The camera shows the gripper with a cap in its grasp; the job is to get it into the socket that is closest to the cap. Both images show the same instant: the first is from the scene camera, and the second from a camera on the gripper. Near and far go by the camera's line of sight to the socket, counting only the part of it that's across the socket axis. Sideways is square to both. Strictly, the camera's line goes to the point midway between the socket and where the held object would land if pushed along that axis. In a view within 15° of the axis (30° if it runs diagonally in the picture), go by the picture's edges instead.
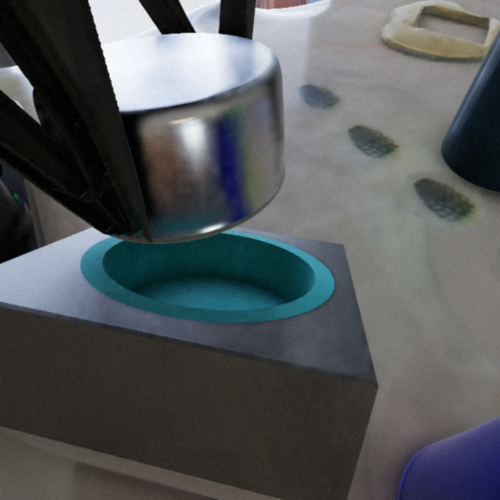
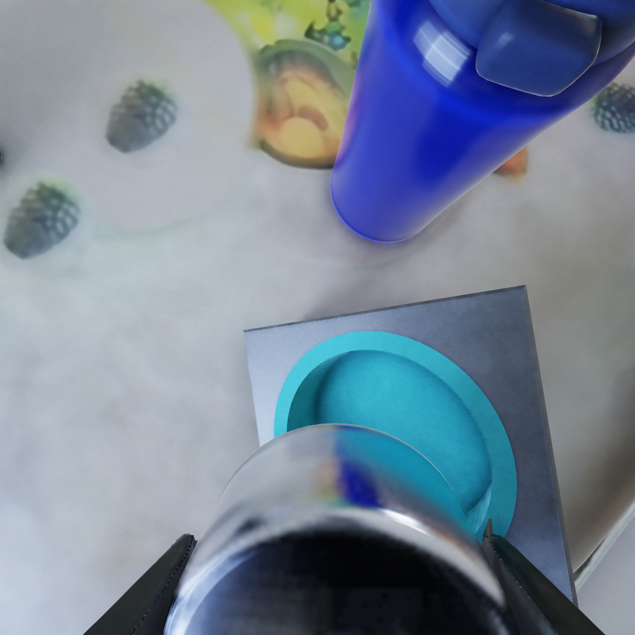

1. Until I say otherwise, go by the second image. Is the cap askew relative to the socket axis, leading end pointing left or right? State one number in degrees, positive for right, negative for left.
-23
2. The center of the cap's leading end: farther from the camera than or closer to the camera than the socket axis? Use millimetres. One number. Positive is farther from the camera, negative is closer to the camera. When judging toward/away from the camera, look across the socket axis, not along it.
12
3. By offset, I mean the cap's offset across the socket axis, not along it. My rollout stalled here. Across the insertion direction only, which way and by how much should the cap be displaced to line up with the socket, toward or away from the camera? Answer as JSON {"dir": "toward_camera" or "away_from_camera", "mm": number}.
{"dir": "toward_camera", "mm": 12}
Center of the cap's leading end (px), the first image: (182, 177)
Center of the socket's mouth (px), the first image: (213, 260)
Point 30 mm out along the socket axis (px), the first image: (221, 176)
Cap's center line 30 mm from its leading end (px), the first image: (163, 88)
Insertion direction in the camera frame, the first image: [-0.12, 0.94, 0.31]
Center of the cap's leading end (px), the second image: (337, 543)
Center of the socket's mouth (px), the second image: (373, 455)
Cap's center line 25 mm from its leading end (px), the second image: (337, 629)
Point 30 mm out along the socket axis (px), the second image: (332, 498)
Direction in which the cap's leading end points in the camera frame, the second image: [0.05, -0.07, 1.00]
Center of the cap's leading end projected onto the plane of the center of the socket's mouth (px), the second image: (373, 494)
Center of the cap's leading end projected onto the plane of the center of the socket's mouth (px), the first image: (178, 252)
